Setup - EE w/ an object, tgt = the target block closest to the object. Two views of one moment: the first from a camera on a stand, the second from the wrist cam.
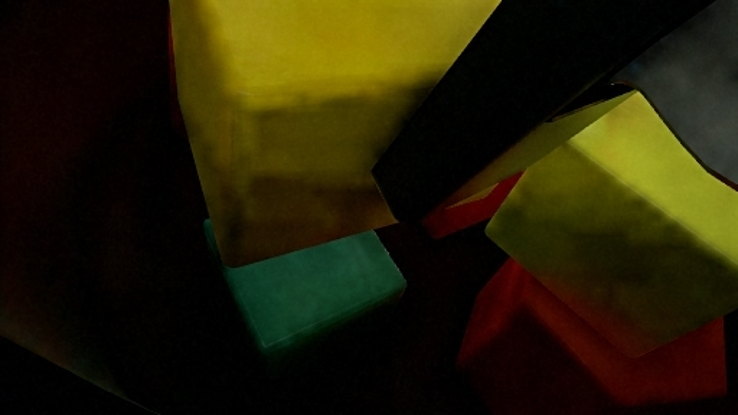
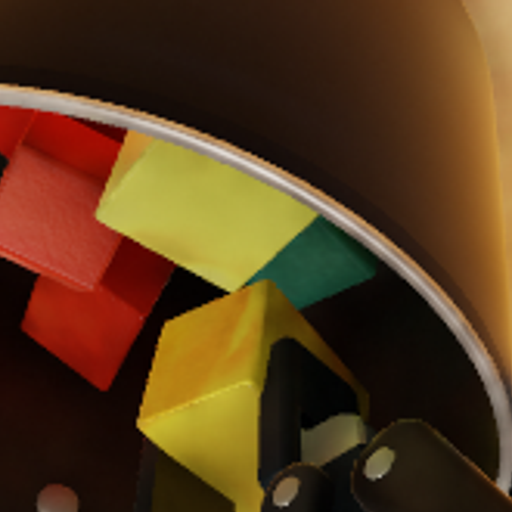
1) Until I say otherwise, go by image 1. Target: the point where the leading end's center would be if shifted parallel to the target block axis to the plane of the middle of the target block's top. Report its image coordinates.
[317, 255]
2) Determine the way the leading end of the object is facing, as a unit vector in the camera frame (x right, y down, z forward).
[-0.26, 0.51, 0.82]
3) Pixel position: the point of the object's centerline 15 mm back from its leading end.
[362, 75]
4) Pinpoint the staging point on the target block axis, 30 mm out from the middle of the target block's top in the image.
[318, 154]
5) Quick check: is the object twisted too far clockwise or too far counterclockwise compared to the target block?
clockwise
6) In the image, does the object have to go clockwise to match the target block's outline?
No.
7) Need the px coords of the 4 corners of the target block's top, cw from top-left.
[199, 217], [338, 170], [411, 284], [261, 356]
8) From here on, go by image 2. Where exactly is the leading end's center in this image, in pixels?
[268, 358]
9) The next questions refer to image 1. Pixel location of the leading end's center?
[336, 150]
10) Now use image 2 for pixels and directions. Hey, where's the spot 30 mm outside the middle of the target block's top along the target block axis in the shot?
[269, 358]
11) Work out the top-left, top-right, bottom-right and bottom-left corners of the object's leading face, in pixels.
[161, 321], [268, 272], [371, 393], [269, 430]
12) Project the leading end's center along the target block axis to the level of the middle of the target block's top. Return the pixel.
[288, 254]
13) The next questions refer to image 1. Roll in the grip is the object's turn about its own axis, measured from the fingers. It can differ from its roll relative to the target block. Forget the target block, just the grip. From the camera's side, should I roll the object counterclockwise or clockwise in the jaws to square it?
counterclockwise
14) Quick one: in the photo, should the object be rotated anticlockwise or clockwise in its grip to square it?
It should be rotated anticlockwise in its grip.
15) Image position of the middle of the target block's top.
[305, 251]
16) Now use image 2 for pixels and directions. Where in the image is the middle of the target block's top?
[287, 261]
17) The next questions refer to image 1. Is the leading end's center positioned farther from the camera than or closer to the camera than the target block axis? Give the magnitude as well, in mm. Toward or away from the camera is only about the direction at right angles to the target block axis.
0.5 mm closer
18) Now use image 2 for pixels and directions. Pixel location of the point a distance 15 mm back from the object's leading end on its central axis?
[260, 410]
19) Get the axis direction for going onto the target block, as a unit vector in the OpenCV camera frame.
[0.13, -0.80, 0.58]
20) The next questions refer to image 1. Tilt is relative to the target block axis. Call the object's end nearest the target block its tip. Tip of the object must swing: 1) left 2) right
2
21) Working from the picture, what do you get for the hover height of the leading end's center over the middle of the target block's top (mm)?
32.0
